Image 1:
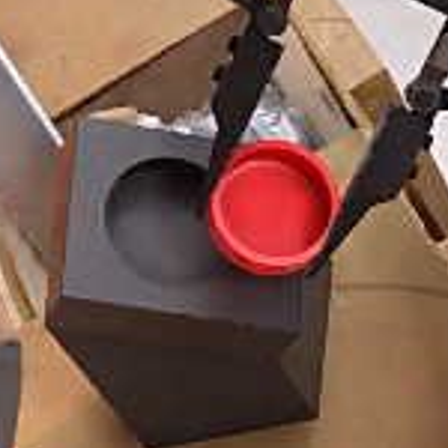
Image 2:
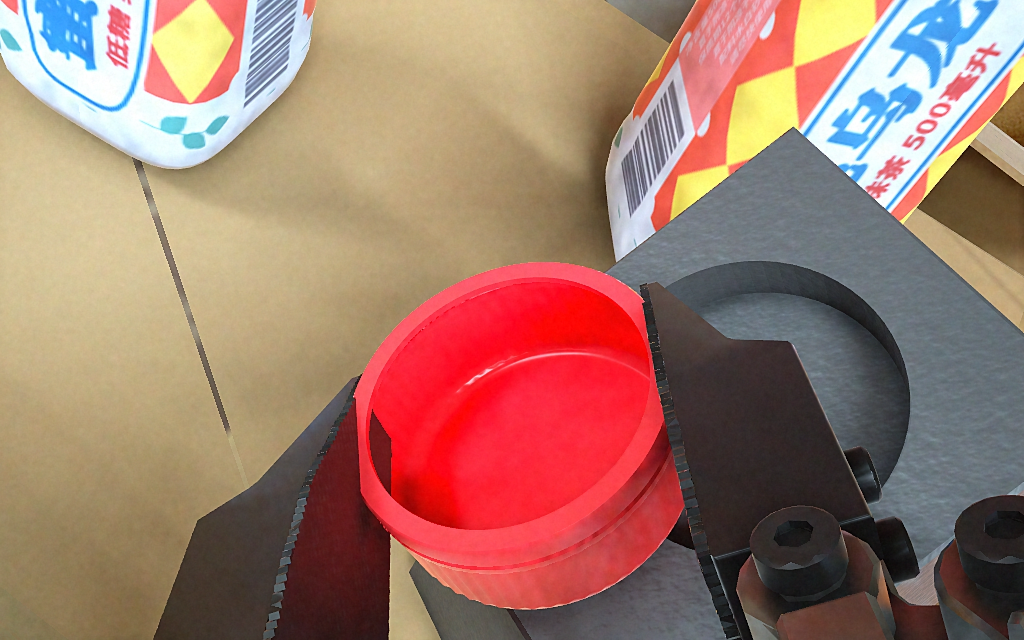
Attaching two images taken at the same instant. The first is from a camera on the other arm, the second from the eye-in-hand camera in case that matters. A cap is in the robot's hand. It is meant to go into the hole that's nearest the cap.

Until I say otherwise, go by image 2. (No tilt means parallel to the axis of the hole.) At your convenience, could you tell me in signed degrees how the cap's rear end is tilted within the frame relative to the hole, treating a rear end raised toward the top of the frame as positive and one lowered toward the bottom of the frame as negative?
+12°

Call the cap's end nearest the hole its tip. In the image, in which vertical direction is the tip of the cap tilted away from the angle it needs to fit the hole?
Down

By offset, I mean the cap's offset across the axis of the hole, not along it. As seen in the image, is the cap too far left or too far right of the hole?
Too far left

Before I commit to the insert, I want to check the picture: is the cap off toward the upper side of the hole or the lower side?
It's off toward the lower side in the picture.

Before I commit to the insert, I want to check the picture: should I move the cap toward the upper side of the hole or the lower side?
Move it toward the upper side in the picture.
